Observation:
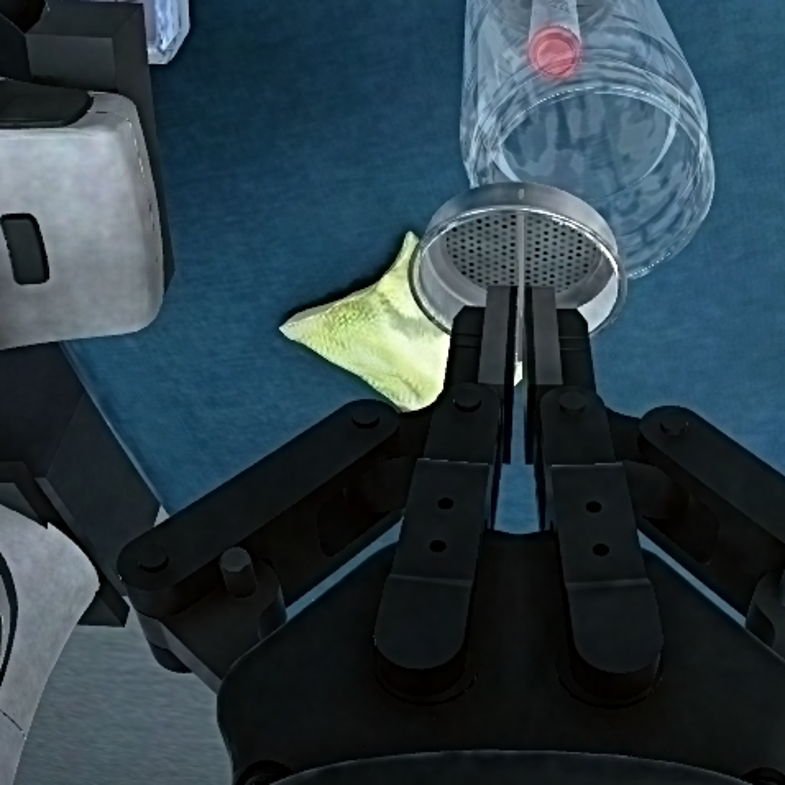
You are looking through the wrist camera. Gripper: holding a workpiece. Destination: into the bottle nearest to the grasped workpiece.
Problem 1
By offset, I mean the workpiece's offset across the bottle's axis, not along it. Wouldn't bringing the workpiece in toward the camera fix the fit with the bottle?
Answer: Yes

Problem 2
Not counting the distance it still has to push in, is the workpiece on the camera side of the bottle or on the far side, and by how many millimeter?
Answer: On the far side, 8.6 mm.

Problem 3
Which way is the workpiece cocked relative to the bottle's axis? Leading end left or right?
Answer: Right

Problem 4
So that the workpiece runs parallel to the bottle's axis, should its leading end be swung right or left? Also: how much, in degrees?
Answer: Left, 7°

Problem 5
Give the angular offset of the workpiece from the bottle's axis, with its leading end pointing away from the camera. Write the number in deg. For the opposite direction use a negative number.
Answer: -9

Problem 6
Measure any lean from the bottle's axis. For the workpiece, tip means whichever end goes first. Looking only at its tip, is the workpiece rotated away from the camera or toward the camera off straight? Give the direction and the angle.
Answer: Toward the camera, 9°
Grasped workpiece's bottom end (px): [520, 247]
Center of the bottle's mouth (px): [596, 193]
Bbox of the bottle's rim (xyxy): [485, 95, 703, 280]
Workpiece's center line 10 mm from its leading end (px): [517, 276]
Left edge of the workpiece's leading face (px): [432, 249]
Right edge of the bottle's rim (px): [704, 177]
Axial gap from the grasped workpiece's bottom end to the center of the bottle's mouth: 6.2 mm
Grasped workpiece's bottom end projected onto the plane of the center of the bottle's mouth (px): [519, 232]
